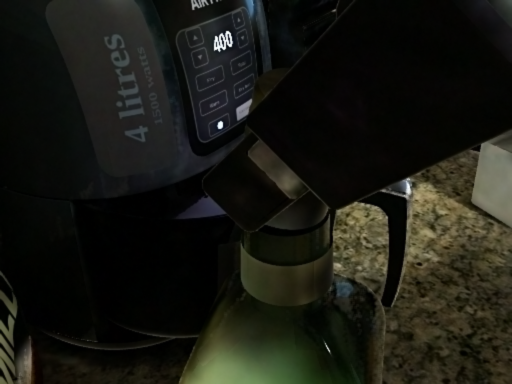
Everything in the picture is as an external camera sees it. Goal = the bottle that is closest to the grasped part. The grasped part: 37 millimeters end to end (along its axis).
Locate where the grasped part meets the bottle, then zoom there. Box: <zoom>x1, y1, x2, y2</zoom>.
<zoom>220, 80, 390, 250</zoom>
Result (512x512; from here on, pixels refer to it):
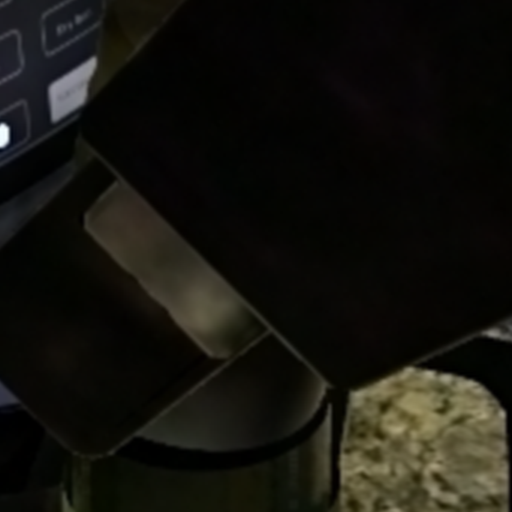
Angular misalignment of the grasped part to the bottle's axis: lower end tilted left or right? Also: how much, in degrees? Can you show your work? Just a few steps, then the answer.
Lower end at (181, 351)
10 mm back along its center line: (203, 275)
If it were straight, that would be at (180, 268)
The difference has a component of 22.4 px right
At about 9.87 px/mm, that's 22.4 / 9.87 = 2.3 mm
Its tail end leans asin(2.3 / 10) = 13° that way, so its lower end points left
Final answer: 13° left
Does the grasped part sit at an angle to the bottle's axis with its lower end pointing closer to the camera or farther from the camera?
Farther
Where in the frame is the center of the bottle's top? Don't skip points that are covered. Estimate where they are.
(200, 394)
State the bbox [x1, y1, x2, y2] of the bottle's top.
[72, 327, 329, 470]
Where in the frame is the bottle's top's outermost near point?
(201, 472)
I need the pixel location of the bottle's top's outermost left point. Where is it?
(70, 395)
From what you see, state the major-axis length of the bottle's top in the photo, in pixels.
257
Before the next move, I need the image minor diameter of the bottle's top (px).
143
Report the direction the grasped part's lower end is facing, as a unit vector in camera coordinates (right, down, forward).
[-0.19, 0.78, 0.60]
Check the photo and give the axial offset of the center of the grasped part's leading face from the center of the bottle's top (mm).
5.4
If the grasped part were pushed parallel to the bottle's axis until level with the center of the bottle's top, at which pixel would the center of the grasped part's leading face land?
(182, 394)
